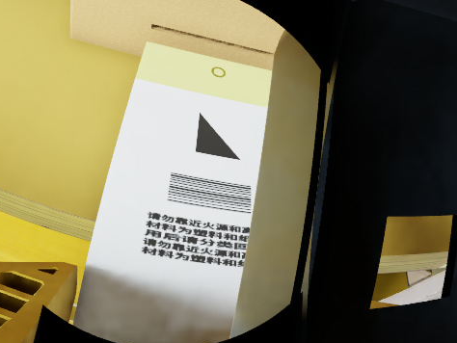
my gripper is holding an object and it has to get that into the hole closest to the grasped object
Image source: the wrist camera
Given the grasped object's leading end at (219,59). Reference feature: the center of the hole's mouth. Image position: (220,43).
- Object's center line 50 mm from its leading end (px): (213,142)
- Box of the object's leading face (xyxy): [151, 42, 283, 74]
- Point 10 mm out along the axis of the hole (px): (219,55)
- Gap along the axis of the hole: 16 mm
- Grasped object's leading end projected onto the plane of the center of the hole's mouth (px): (220,39)
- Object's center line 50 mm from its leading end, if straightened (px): (212,141)

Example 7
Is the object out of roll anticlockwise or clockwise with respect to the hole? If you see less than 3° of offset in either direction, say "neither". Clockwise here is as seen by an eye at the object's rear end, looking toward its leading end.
neither

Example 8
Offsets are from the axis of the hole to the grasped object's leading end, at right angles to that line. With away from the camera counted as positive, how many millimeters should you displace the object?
3 mm

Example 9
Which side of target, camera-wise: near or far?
Near.

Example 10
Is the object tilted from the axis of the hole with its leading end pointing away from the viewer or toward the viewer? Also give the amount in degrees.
Toward, 1°

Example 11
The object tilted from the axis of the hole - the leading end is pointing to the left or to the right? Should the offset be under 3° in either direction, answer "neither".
neither
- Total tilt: 1°
